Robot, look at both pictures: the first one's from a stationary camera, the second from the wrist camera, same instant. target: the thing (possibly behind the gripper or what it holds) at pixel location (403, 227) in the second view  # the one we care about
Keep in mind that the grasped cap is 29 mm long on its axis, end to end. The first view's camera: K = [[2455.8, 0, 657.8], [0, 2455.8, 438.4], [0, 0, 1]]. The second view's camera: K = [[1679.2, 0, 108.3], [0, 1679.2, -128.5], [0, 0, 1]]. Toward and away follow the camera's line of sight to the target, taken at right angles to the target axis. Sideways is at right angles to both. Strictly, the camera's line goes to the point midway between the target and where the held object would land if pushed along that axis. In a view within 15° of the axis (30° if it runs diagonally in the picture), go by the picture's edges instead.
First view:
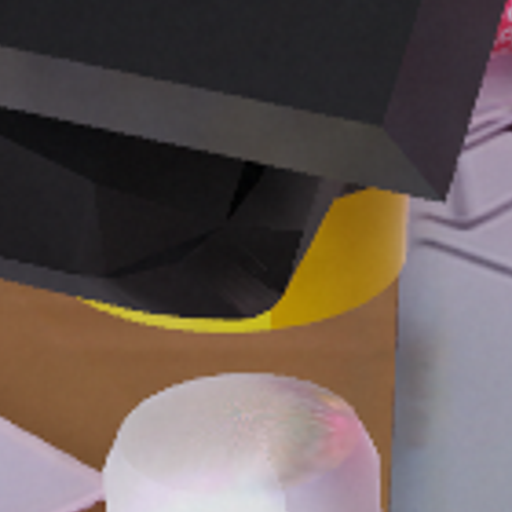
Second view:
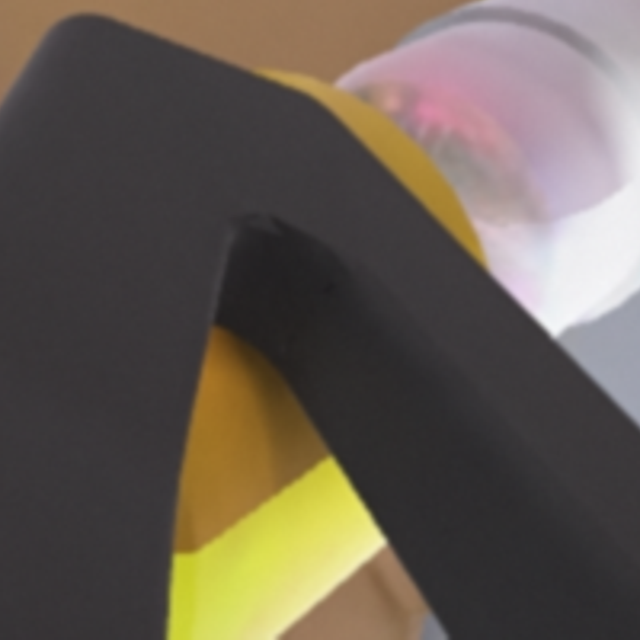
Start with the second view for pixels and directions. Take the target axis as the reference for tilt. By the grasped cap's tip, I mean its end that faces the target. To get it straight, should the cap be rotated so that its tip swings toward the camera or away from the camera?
Toward the camera

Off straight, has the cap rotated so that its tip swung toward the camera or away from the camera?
Away from the camera
